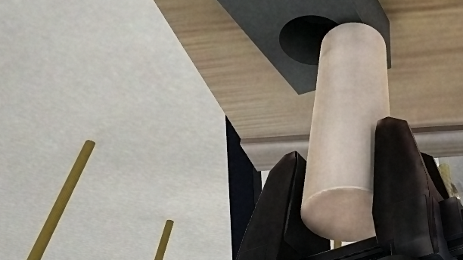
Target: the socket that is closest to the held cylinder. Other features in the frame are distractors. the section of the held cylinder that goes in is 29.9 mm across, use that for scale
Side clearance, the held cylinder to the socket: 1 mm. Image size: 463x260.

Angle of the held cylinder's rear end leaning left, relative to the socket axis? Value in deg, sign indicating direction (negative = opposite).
1
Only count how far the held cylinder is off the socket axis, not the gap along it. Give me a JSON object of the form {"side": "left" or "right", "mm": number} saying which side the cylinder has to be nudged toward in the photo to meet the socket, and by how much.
{"side": "left", "mm": 18.4}
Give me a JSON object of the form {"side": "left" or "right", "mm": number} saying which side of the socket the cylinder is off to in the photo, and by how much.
{"side": "right", "mm": 18.4}
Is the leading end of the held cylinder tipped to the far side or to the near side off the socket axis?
Far side
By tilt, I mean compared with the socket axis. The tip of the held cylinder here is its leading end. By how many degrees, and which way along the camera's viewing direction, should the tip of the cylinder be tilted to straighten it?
8° toward the camera
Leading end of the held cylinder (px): [353, 48]
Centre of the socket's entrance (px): [313, 41]
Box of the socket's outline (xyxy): [279, 15, 348, 65]
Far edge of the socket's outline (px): [313, 65]
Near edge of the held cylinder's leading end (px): [356, 21]
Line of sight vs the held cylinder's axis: 36°
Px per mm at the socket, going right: 2.2
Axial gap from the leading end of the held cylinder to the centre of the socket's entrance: 3.3 mm
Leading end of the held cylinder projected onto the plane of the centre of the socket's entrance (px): [353, 43]
